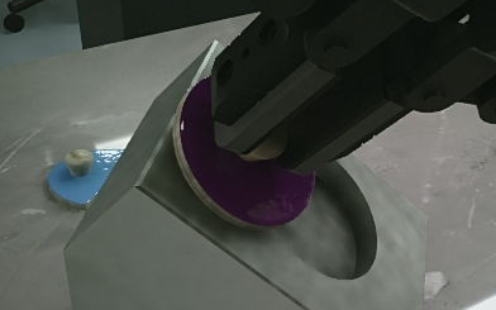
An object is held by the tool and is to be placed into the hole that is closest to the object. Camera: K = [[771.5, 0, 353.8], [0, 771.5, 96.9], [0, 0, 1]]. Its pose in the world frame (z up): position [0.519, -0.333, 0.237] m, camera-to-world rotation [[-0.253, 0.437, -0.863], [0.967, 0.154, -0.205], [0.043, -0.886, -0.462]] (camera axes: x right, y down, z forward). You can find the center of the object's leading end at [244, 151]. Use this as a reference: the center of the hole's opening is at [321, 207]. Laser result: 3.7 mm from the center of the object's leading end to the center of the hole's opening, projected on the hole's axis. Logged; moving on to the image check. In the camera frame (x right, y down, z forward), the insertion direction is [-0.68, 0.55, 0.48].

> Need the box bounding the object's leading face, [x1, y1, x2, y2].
[172, 77, 307, 230]
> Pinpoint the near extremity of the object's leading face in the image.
[189, 187]
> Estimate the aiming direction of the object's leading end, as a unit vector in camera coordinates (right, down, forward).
[-0.68, 0.43, 0.59]
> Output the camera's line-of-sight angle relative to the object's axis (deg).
45
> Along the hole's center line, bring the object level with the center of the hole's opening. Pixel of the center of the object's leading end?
[235, 159]
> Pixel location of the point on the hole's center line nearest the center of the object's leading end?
[330, 200]
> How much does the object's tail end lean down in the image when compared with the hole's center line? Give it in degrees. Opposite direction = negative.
5
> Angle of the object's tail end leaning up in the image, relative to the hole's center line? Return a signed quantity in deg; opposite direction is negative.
-5
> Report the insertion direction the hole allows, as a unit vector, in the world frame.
[0.00, -0.68, -0.74]
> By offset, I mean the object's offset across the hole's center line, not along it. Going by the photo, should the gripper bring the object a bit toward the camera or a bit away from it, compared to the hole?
A bit away from the camera, 17 mm.
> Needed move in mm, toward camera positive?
-17 mm
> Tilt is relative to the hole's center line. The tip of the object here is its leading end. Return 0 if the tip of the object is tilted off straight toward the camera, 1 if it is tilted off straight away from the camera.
1
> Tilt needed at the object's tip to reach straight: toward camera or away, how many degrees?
Toward, 8°
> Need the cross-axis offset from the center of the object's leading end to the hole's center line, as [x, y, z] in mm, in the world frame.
[-11.4, 20.0, -18.4]
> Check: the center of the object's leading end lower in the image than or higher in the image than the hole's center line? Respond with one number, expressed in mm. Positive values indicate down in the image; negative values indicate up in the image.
-24
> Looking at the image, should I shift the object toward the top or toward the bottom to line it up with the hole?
Shift it toward the bottom of the image.
